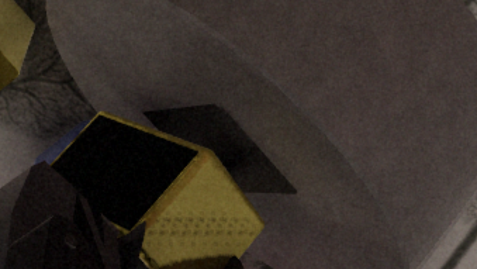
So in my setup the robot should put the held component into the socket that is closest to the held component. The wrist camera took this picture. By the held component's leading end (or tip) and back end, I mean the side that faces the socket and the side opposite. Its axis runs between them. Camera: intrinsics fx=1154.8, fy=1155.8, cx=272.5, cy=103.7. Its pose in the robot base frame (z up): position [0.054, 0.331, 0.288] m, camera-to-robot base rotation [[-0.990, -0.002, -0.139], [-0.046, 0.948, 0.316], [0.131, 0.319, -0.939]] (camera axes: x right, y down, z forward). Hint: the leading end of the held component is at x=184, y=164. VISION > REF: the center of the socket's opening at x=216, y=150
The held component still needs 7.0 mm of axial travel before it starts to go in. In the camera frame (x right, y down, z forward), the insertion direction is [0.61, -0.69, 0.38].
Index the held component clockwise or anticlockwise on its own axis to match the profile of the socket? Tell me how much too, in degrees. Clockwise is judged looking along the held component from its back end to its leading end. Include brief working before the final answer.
Across its leading end, its midline runs from x=154, y=125 to x=212, y=200
Matched to the socket, that would run from x=145, y=123 to x=221, y=203
So it's rolled about 19° clockwise
So: 19° anticlockwise
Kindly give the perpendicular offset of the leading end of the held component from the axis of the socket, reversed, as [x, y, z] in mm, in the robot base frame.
[-1.7, 3.2, -1.3]
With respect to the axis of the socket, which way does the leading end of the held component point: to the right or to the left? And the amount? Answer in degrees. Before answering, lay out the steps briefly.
Leading end at x=184, y=164
10 mm back along its center line: x=149, y=204
If it were straight, that would be at x=148, y=203
The difference has a component of 0.8 px to the right
At about 5.53 px/mm, that's 0.8 / 5.53 = 0.1 mm
Its back end leans asin(0.1 / 10) = 1° that way, so its leading end points to the left
So: 1° left
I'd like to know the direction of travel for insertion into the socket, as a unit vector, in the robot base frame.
[-0.66, -0.57, -0.49]
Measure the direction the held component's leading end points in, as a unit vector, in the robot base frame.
[-0.65, -0.59, -0.48]
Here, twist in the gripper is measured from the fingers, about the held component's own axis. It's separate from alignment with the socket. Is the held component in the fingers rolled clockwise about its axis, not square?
Yes
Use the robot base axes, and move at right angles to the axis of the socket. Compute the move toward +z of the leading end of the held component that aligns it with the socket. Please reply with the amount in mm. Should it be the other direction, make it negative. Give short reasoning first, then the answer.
Move to the right ≈ 2.8 mm, along [-0.74, 0.60, 0.30]
Move away from the viewer ≈ 2.6 mm, along [0.13, 0.56, -0.82]
z: 2.8 × 0.3 + 2.6 × -0.82 = -1.3 mm
So: -1.3
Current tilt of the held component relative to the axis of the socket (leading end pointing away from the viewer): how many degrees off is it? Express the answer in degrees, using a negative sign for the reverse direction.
-1
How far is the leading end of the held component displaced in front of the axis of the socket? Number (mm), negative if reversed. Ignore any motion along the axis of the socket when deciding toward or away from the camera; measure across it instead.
+2.6
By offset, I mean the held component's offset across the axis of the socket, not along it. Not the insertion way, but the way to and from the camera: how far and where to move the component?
2.6 mm farther from the camera
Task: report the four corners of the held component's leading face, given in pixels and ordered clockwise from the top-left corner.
x=103, y=107, x=213, y=146, x=270, y=224, x=160, y=178
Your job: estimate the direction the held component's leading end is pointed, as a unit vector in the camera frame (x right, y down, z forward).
[0.61, -0.71, 0.35]
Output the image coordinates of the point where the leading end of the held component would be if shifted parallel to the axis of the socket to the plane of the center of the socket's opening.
x=208, y=137
